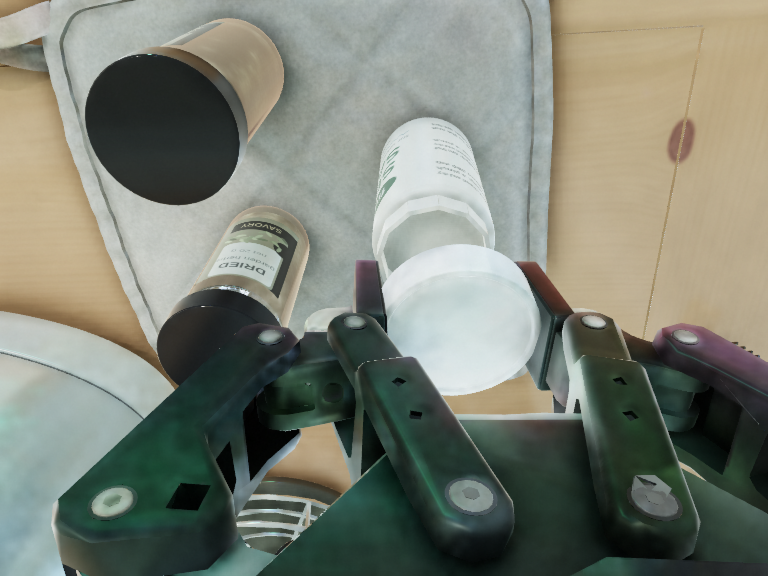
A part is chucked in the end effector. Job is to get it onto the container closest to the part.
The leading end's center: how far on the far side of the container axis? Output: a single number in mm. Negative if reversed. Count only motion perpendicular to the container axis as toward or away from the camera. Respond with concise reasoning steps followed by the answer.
Leading end at (453, 309), container at (434, 258)
Gap along the axis ≈ 29.3 mm
Pushed straight on, it lands at (445, 257)
Its miss has a component of 0.0 px towards the camera
Scale that way ≈ 2.81 px/mm
Offset = 0.0 / 2.81 = 0.0 mm
Final answer: 0.0
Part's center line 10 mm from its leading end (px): (458, 333)
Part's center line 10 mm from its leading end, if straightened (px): (456, 331)
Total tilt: 6 deg
